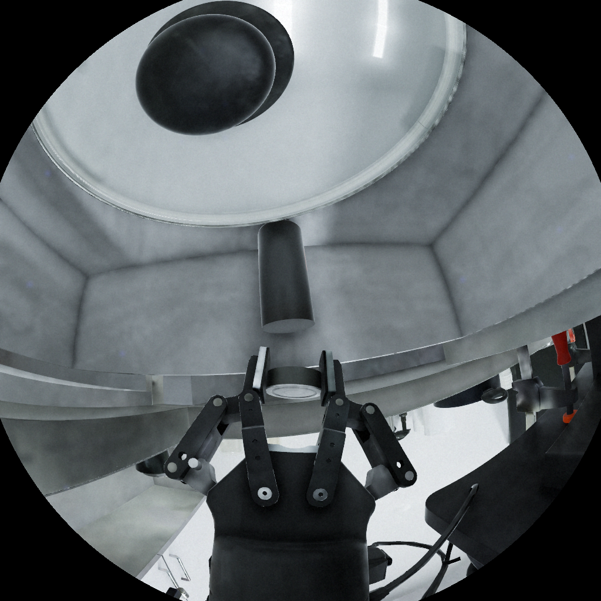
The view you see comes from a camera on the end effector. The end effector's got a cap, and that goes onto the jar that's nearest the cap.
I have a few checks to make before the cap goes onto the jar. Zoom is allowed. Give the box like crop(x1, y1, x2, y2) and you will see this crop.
crop(200, 280, 310, 390)
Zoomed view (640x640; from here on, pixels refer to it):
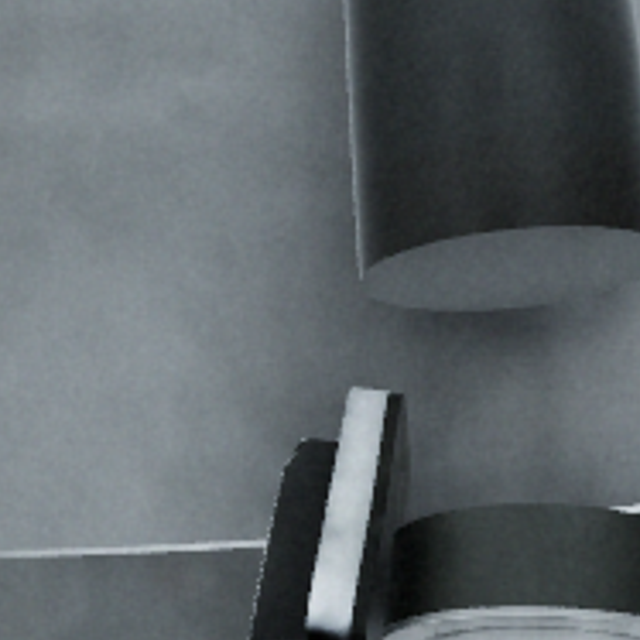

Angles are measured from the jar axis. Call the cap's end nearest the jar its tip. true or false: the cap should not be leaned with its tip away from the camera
true

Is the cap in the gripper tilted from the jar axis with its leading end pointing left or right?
Right

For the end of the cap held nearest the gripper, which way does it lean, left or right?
left

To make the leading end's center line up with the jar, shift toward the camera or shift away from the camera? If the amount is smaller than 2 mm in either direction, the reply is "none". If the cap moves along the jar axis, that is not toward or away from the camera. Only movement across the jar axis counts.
none

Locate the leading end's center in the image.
(550, 559)

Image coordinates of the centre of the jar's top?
(515, 273)

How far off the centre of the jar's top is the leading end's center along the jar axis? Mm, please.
37 mm

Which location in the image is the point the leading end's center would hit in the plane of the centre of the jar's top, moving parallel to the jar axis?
(518, 272)

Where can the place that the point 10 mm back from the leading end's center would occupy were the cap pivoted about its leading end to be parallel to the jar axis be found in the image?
(560, 638)
